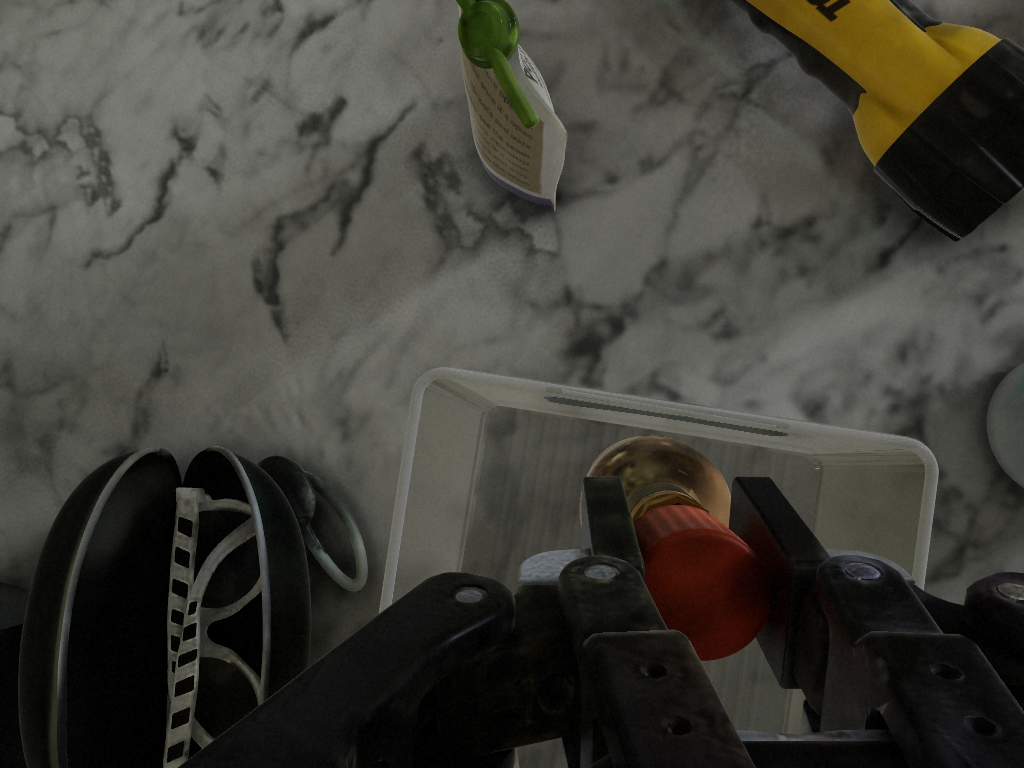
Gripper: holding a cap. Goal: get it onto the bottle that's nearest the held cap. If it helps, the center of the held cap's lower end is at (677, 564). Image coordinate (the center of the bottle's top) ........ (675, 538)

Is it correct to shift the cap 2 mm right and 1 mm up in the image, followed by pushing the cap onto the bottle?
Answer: Not yet. Tilt the cap's tail end 7.0 deg left and 11.6 deg up in the image, pivoting on its leading end. Then make that move, and push it straight on.

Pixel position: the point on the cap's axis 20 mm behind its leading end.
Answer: (702, 604)

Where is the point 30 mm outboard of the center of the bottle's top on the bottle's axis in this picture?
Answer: (687, 554)

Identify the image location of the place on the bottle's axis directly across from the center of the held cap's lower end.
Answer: (690, 558)

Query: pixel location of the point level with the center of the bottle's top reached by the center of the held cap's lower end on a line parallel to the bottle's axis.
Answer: (665, 543)

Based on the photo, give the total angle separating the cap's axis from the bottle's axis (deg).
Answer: 13.5 deg
